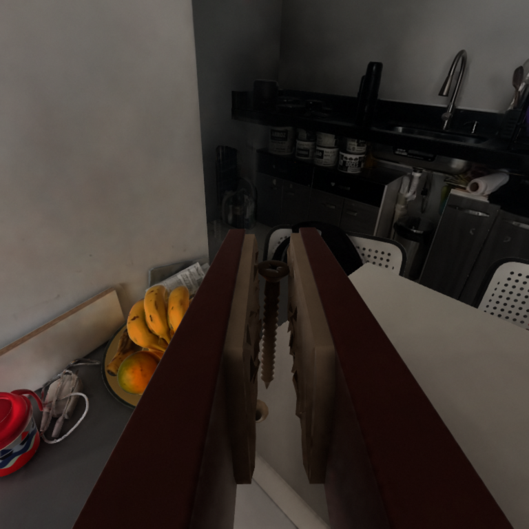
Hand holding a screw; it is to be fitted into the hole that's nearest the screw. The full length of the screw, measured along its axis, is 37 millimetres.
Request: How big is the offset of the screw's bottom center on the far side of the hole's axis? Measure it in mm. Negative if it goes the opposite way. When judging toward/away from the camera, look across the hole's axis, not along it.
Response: -3.6
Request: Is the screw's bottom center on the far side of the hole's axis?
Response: no
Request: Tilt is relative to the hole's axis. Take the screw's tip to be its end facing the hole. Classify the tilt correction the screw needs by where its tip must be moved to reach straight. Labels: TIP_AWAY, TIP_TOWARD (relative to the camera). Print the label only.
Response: TIP_AWAY
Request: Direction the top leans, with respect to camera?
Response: Away from the camera.
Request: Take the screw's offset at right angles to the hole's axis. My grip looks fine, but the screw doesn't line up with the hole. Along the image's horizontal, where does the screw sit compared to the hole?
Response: To the right of it.
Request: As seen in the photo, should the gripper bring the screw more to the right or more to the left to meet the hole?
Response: It should bring it more to the left.
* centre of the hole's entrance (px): [255, 410]
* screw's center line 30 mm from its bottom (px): [272, 293]
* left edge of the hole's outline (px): [244, 410]
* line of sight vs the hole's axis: 33°
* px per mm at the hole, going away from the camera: 3.1
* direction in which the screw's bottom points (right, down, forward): [-0.04, 0.89, 0.46]
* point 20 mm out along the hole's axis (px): [257, 365]
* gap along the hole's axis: 14.9 mm
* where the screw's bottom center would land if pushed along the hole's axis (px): [264, 422]
